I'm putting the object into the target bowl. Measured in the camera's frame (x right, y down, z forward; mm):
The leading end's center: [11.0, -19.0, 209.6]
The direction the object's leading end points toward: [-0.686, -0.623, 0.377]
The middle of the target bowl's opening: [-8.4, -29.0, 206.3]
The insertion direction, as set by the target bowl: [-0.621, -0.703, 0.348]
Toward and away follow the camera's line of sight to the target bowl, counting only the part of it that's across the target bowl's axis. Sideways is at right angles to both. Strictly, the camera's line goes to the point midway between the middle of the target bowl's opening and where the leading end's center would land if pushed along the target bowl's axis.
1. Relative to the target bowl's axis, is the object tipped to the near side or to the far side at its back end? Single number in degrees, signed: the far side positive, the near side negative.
-1
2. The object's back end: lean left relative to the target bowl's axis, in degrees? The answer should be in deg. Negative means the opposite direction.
-6
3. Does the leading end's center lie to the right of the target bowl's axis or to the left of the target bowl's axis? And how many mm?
7 mm right
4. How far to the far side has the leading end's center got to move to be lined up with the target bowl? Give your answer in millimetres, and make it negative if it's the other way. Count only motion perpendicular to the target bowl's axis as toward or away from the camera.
-11
